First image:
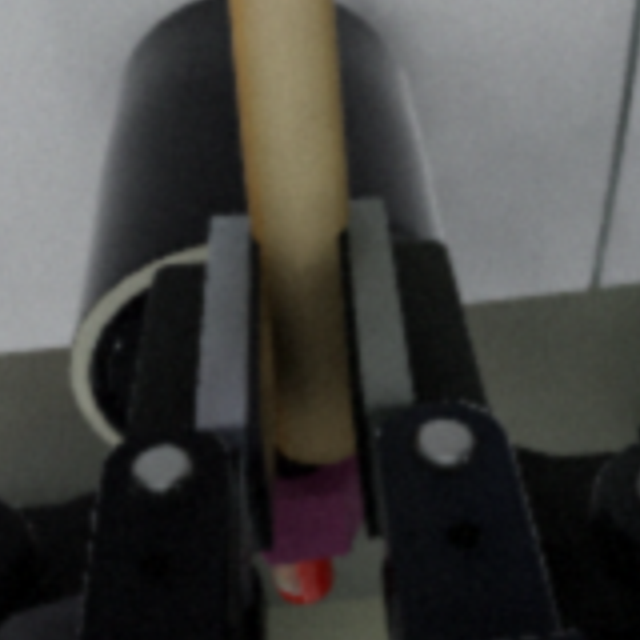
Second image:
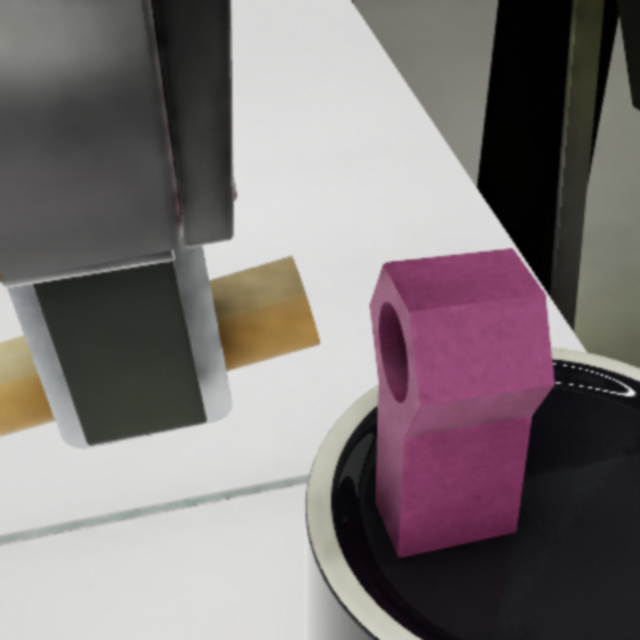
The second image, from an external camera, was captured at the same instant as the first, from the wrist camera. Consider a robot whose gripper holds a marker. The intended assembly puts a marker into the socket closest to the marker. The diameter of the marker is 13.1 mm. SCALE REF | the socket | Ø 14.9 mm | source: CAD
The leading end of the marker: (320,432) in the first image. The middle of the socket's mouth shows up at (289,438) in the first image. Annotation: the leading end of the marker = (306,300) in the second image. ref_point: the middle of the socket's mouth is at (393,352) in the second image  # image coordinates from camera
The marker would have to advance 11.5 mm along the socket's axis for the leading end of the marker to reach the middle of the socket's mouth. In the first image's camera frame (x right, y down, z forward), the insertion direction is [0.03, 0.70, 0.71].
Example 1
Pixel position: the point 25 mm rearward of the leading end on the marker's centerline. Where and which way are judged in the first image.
(306,284)
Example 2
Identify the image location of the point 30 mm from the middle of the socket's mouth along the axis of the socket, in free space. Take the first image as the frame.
(268,308)
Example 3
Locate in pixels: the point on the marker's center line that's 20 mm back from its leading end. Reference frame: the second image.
(161,342)
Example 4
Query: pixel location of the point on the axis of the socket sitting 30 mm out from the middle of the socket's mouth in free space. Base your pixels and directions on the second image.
(176,383)
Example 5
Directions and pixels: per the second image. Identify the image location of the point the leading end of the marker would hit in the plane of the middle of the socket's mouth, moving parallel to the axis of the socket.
(386,290)
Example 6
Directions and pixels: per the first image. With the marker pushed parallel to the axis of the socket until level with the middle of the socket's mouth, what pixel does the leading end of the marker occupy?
(325,475)
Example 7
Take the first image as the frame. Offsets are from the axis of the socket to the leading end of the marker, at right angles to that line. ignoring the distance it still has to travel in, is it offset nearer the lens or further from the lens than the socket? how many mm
nearer the lens, 7.8 mm
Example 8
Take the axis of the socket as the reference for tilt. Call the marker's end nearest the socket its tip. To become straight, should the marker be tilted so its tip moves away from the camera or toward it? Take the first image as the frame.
It should be tilted so its tip moves away from the camera.
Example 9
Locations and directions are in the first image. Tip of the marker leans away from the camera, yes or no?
No
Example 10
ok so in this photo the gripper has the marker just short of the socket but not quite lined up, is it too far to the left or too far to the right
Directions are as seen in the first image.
too far to the right
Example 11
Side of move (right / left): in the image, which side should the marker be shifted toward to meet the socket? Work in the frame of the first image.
Left
